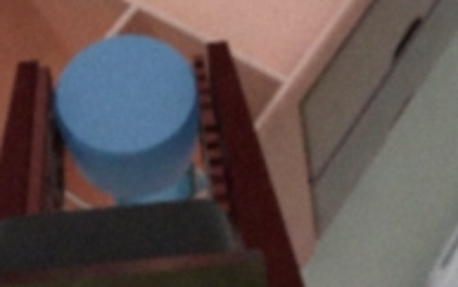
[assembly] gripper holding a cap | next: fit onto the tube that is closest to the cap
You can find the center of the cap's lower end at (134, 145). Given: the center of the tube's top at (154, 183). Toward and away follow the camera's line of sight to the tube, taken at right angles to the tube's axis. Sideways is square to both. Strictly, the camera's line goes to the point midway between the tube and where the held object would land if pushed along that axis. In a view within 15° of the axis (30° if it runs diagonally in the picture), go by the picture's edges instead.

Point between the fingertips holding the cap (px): (128, 97)
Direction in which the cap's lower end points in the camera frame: [0.06, 0.57, 0.82]
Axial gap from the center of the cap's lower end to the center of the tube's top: 25 mm
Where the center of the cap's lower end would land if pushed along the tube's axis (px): (156, 194)
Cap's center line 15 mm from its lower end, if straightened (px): (119, 109)
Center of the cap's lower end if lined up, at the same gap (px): (132, 133)
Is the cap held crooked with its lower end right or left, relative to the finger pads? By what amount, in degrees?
0 degrees
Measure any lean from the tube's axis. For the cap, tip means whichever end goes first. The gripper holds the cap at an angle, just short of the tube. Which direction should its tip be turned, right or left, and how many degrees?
Right, 7 degrees
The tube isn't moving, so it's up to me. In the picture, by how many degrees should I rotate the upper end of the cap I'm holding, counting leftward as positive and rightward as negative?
7°
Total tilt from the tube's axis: 7 degrees
